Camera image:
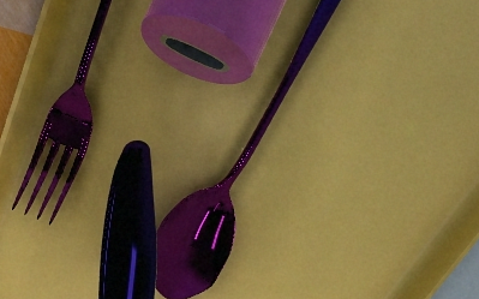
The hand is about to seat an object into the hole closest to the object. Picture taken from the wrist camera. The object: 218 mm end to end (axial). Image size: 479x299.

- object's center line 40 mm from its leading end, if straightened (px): (85, 257)
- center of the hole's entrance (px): (194, 54)
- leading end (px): (138, 140)
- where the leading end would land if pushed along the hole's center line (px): (180, 45)
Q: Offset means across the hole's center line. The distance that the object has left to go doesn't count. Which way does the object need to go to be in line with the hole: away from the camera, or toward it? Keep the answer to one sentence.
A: It needs to go away from the camera.
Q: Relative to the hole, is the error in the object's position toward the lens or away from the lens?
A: Toward the lens
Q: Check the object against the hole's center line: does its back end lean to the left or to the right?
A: right
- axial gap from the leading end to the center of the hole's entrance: 31.1 mm
